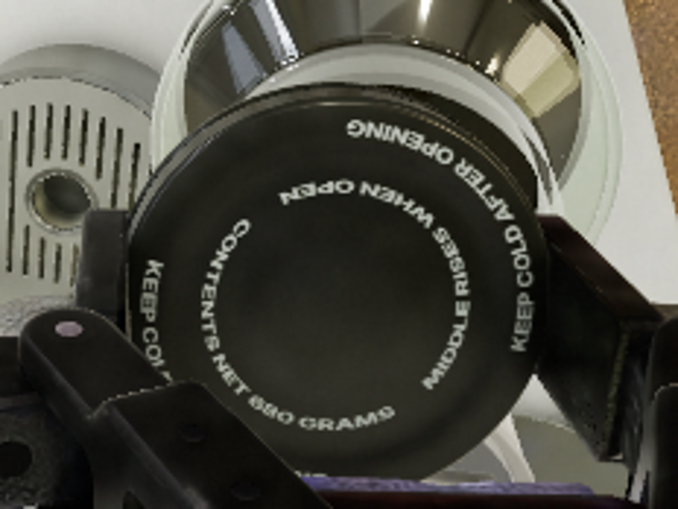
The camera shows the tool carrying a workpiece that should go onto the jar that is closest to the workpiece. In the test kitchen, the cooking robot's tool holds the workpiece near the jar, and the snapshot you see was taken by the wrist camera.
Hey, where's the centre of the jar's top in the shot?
[374, 238]
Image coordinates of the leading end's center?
[323, 286]
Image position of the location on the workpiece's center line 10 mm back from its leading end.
[335, 310]
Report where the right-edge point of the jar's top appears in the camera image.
[567, 250]
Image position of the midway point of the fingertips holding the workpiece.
[309, 245]
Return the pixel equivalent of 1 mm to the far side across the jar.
5.2
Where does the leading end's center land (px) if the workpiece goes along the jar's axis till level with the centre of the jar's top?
[325, 248]
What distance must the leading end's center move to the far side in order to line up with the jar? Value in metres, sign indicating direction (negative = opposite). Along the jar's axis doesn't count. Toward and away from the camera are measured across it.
-0.0026
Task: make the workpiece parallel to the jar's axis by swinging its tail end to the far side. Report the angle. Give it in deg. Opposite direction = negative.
11
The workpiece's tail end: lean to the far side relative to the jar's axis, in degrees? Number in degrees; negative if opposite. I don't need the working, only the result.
-11
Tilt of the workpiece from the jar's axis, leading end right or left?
Left
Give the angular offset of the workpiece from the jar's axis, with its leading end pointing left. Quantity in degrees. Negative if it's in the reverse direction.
13
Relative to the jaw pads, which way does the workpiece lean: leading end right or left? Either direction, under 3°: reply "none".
none
